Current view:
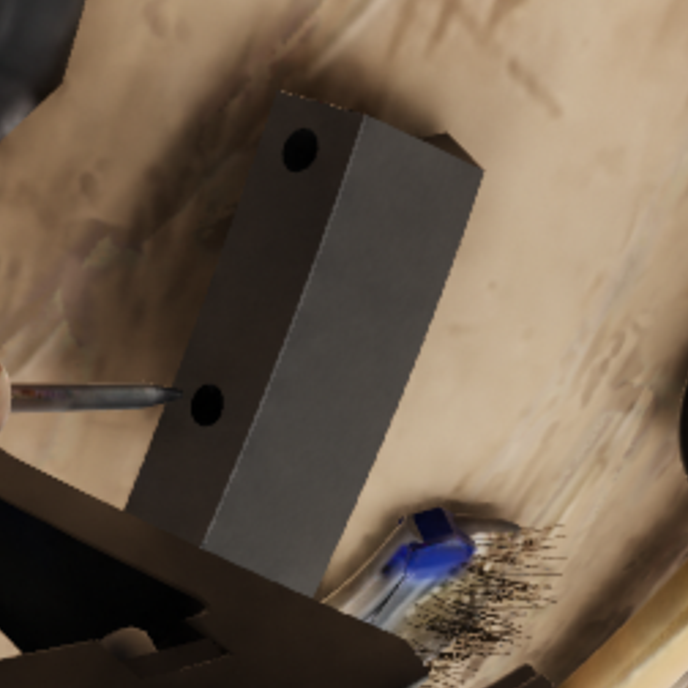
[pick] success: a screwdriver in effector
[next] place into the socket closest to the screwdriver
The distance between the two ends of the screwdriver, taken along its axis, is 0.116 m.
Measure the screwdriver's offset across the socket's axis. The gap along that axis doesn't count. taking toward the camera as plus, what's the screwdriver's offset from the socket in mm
-3.6 mm

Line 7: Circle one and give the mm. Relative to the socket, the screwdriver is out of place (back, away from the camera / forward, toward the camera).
Back, away from the camera, 3.6 mm

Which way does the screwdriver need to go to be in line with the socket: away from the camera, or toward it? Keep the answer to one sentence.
It needs to go toward the camera.

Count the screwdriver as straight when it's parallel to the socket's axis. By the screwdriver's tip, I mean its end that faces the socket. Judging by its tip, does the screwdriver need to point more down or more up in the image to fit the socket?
down

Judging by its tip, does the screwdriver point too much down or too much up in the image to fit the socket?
up

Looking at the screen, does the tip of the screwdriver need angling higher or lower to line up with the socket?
Lower

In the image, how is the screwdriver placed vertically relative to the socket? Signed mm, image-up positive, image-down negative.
+1.4 mm

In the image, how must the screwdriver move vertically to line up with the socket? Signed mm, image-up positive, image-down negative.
-1.4 mm

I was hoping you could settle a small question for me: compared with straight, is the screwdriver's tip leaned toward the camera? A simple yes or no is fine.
No
